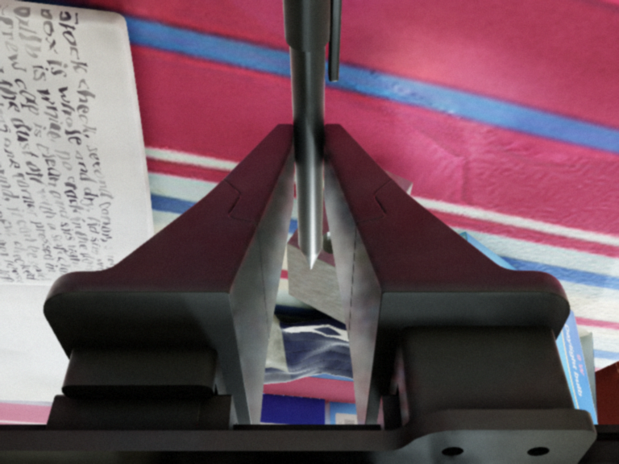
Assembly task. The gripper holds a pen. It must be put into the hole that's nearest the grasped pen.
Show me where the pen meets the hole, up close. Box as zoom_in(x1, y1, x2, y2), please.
zoom_in(260, 190, 410, 340)
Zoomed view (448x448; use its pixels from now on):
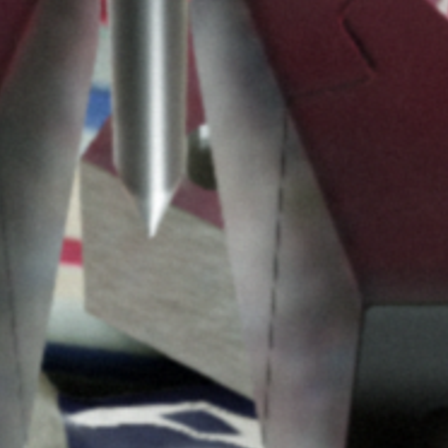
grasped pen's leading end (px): (150, 233)
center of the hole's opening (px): (218, 156)
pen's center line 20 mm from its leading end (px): (149, 142)
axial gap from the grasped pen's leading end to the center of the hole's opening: 0.3 mm
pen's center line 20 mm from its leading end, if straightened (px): (152, 139)
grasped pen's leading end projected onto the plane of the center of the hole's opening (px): (150, 235)
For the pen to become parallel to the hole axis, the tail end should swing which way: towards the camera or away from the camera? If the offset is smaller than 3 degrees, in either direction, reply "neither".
neither
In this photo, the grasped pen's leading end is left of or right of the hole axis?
left
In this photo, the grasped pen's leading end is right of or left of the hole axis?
left
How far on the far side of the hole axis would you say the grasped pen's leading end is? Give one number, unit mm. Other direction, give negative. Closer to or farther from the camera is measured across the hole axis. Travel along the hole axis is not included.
-10.7
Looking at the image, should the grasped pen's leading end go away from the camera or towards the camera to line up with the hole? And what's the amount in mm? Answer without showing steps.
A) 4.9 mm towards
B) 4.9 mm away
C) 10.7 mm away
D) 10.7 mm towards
C
